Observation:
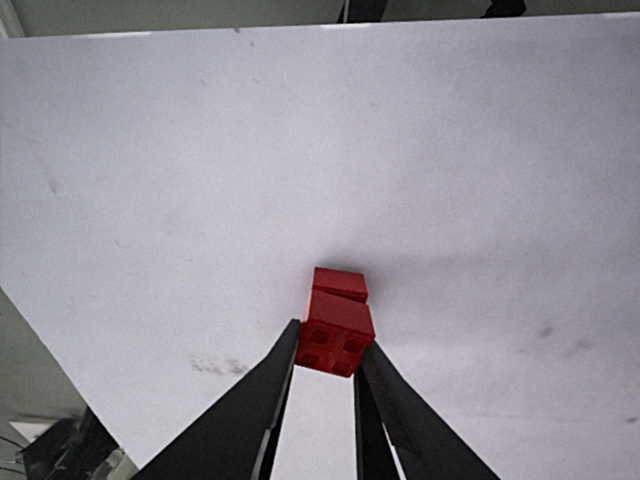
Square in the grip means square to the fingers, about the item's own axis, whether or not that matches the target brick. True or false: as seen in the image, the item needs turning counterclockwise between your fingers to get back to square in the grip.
True
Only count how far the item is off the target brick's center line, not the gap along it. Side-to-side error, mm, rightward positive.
-2.4 mm
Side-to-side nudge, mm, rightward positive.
2.4 mm
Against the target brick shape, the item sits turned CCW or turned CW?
CW
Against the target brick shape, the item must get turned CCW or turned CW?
CCW
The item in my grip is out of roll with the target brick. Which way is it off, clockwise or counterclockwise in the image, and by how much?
Clockwise, by 9.1°.
